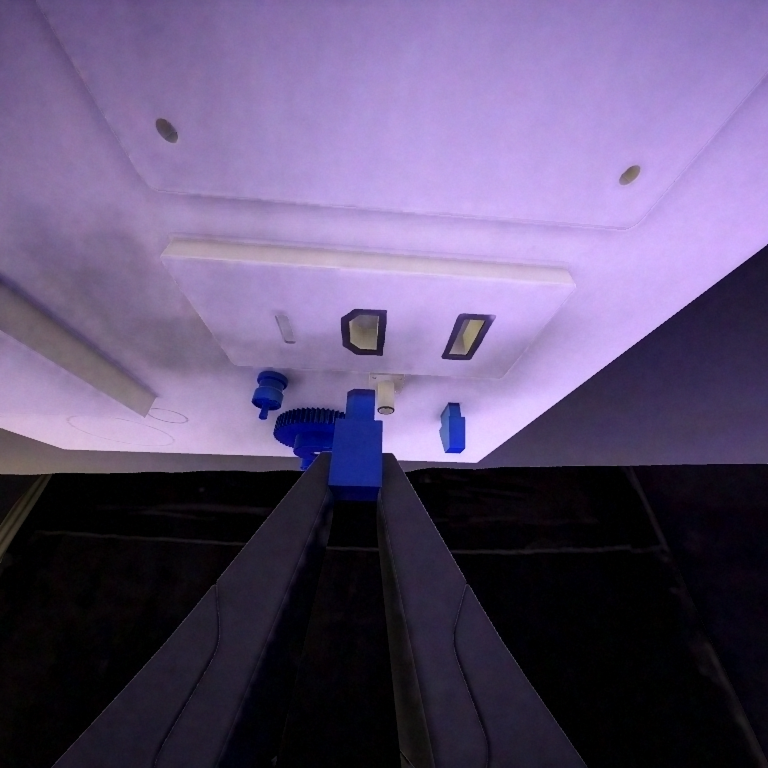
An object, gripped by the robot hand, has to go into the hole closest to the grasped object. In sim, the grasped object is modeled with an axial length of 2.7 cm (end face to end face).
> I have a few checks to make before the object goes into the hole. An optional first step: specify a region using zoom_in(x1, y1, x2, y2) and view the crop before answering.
zoom_in(200, 250, 480, 530)
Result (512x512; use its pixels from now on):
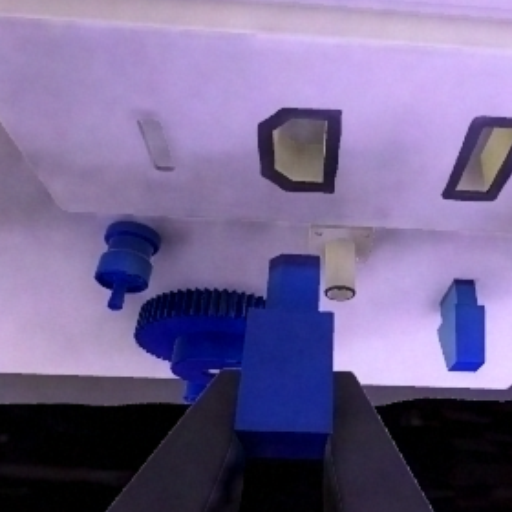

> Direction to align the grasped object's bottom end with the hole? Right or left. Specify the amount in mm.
Left, 1 mm

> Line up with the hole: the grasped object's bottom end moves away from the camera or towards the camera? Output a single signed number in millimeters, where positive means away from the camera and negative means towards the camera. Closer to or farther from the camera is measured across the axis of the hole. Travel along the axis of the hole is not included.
-2

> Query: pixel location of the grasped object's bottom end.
(294, 278)

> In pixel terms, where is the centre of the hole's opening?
(299, 154)

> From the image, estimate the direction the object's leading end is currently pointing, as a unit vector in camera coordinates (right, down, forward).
[0.01, -0.85, 0.53]

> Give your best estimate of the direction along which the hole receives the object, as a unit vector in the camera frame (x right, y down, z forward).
[0.01, -0.85, 0.53]

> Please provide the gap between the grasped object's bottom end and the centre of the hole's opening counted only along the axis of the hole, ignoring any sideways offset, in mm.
26 mm

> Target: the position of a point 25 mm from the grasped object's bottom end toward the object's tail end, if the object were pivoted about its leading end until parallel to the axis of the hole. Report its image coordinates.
(283, 434)

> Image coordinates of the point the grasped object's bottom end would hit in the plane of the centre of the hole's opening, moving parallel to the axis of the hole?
(301, 161)
